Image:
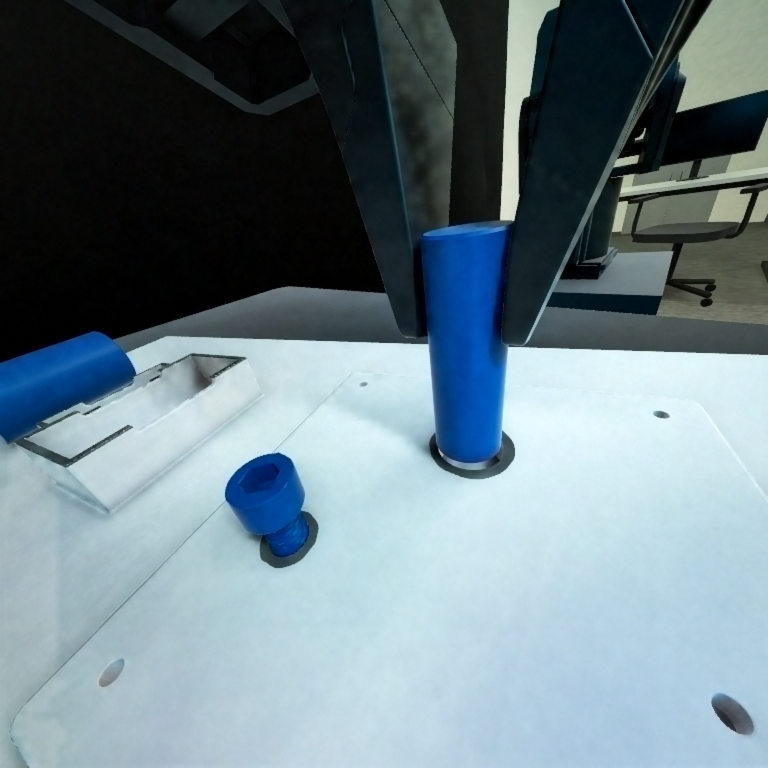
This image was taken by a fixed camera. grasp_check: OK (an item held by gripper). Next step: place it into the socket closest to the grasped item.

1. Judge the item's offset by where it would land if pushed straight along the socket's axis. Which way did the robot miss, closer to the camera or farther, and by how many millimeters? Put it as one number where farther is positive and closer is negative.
-2 mm

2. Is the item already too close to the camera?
Yes

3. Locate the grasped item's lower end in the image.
[467, 441]

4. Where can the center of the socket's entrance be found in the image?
[470, 445]

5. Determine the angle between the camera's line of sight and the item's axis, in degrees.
47

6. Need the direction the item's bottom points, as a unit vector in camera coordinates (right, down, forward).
[0.15, 0.84, 0.51]

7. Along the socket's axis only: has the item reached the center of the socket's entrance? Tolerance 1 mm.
no

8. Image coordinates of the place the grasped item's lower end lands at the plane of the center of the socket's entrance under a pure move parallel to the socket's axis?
[467, 449]
